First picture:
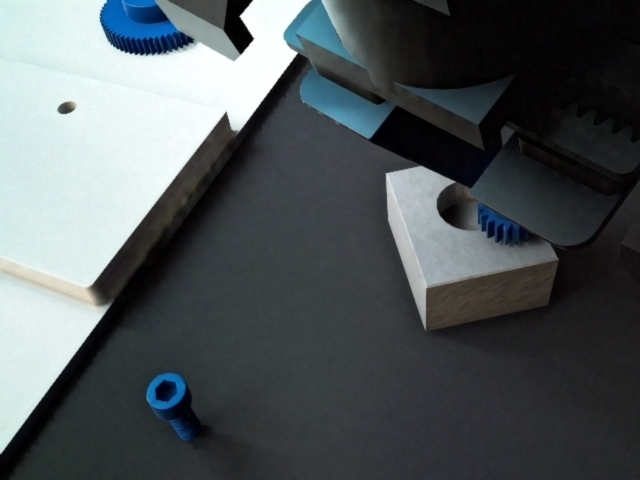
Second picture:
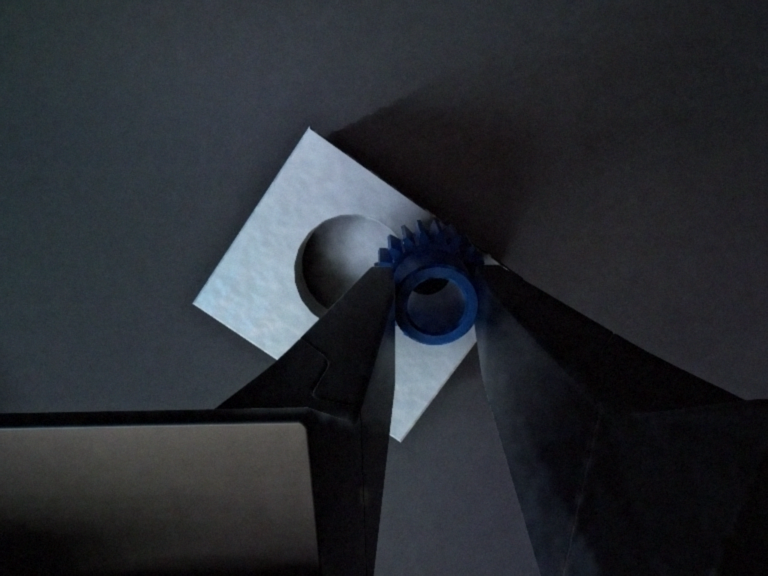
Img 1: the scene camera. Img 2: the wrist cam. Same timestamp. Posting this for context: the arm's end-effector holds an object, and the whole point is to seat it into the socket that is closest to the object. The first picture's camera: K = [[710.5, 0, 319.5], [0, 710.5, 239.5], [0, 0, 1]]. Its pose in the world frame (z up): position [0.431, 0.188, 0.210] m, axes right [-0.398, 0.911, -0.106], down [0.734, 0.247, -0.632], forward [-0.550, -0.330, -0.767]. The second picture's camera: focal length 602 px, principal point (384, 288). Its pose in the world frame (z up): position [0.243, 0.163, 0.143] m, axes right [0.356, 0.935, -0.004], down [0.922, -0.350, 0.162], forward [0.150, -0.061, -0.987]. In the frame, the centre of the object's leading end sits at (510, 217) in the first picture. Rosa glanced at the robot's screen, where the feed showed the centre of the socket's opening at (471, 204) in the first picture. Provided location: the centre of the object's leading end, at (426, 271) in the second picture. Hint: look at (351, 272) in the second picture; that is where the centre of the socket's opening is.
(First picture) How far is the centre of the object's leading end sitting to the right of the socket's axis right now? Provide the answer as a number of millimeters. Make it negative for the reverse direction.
14

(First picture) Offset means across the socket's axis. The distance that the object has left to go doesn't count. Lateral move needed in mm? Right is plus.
-14 mm

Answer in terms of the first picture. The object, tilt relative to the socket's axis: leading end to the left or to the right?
right

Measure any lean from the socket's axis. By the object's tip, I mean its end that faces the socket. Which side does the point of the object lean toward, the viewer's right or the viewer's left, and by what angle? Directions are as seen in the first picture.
The viewer's right, 4°

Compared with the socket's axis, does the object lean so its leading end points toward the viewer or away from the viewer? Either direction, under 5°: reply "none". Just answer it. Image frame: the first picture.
away

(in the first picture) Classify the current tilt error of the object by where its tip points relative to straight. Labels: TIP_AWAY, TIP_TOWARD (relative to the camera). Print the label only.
TIP_AWAY

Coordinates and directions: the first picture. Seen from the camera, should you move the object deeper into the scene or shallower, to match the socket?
Deeper

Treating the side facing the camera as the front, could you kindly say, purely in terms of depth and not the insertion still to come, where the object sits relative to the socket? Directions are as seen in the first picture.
In front of it
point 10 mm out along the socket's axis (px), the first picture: (472, 185)
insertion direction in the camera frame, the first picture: [0.11, 0.63, 0.77]
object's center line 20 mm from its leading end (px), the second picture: (435, 306)
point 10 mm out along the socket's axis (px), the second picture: (348, 279)
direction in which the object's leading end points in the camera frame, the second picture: [-0.01, -0.33, 0.94]
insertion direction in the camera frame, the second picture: [0.00, -0.16, 0.99]
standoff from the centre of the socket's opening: 4 mm
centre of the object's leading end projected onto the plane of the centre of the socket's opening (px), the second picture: (425, 269)
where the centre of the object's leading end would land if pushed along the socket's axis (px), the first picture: (509, 224)

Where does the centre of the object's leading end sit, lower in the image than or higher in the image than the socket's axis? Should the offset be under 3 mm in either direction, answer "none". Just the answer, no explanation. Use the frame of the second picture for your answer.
none

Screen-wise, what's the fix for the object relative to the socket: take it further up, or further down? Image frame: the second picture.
Take it further down on the screen.
